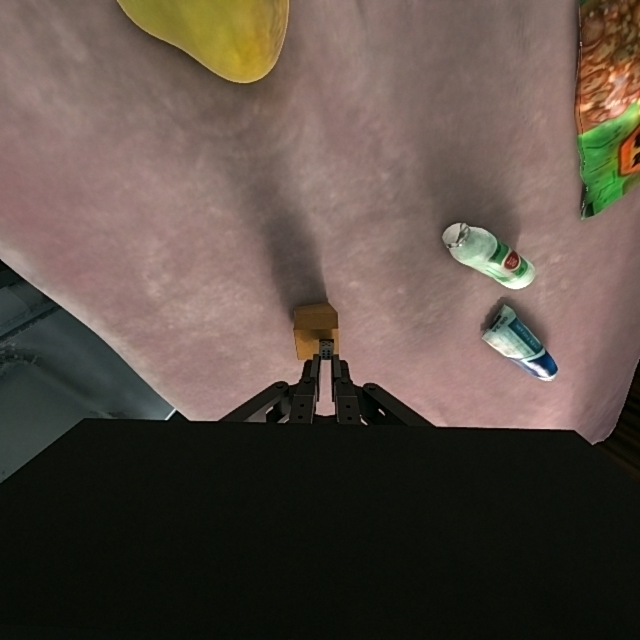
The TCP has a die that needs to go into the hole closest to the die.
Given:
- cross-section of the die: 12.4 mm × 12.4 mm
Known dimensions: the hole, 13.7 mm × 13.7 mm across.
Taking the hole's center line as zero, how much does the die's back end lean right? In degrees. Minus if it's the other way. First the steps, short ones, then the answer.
Leading end at (326, 347)
10 mm back along its center line: (326, 352)
If it were straight, that would be at (326, 355)
The difference has a component of 0.1 px left
At about 1.18 px/mm, that's 0.1 / 1.18 = 0.1 mm
Its back end leans asin(0.1 / 10) = 1° that way, so its leading end points right
So: -1

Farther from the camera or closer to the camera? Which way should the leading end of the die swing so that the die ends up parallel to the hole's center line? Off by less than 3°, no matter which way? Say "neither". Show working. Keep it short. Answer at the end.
Leading end at (326, 347)
10 mm back along its center line: (326, 352)
If it were straight, that would be at (326, 355)
The difference has a component of 2.3 px closer to the camera
At about 0.86 px/mm, that's 2.3 / 0.86 = 2.7 mm
Its back end leans asin(2.7 / 10) = 16° that way, so its leading end points farther from the camera
So: Closer

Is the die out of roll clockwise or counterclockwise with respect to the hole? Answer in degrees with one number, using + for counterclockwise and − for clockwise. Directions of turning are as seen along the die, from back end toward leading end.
-3

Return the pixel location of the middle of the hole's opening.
(326, 344)

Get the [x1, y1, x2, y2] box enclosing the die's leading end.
[319, 340, 333, 353]

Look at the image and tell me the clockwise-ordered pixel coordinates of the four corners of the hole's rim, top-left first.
(318, 338), (333, 338), (334, 350), (319, 350)

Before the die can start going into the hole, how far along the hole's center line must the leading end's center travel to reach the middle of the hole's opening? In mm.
3.5 mm

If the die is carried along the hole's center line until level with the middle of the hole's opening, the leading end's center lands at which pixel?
(326, 344)

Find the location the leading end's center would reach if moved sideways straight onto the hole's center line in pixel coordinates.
(326, 347)

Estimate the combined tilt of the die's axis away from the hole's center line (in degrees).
15
